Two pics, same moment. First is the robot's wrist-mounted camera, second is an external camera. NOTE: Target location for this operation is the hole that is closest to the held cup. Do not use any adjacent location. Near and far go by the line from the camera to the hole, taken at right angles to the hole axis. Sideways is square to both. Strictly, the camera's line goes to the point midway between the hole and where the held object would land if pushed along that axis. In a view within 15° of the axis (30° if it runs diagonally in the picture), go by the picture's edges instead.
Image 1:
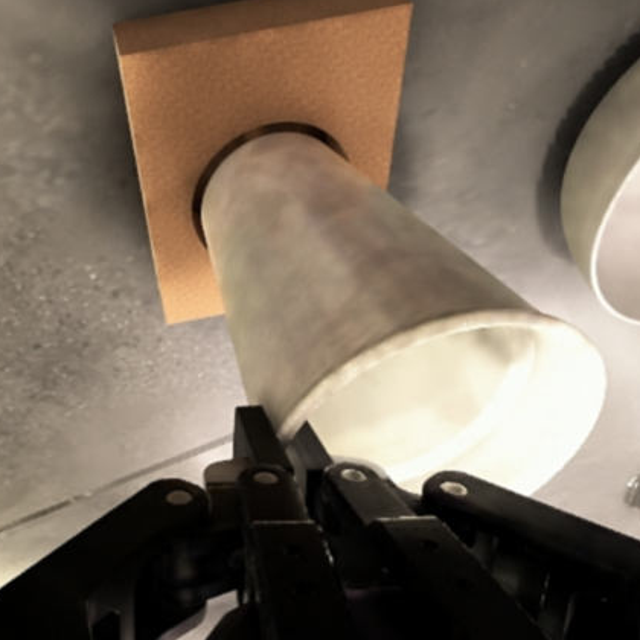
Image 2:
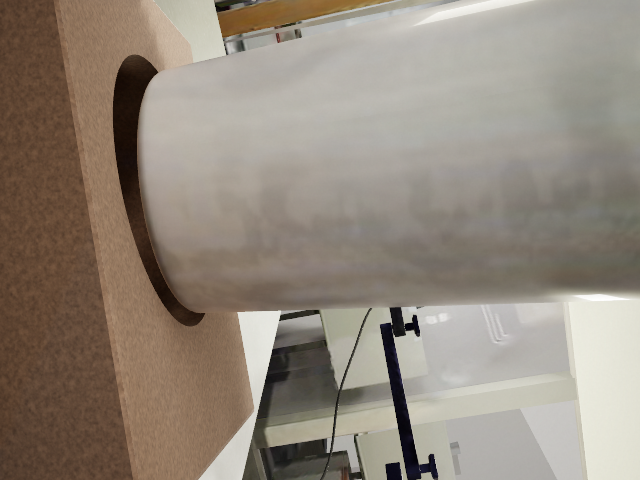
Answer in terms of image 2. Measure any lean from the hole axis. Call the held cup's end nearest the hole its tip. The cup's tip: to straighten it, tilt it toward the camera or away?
Toward, by 2°.
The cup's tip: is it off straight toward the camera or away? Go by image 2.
Away, by 2°.
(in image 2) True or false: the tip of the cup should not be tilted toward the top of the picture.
True
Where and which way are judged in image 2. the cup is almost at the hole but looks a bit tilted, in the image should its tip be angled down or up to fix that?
its tip should be angled down.
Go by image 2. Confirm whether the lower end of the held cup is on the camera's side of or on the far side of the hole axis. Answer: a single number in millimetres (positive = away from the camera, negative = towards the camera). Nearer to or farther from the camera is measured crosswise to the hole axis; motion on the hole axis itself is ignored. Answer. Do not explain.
0.6
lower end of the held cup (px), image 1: (272, 203)
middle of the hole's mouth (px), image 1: (272, 201)
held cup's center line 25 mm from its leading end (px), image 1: (289, 230)
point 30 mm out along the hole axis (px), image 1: (291, 239)
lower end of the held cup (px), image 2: (181, 193)
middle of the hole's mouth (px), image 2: (171, 192)
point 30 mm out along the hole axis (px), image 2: (278, 171)
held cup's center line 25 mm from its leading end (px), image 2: (271, 182)
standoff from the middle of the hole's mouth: 2.5 mm
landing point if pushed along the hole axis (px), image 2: (172, 195)
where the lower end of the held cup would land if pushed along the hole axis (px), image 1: (270, 200)
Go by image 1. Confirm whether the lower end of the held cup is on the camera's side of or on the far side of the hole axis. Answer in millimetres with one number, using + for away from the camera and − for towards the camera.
-1.1
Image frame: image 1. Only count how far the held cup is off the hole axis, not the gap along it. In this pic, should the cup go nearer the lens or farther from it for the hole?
Farther
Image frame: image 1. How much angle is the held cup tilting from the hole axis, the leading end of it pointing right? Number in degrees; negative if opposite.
-3
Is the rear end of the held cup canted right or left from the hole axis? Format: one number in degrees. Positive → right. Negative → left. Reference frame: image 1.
3
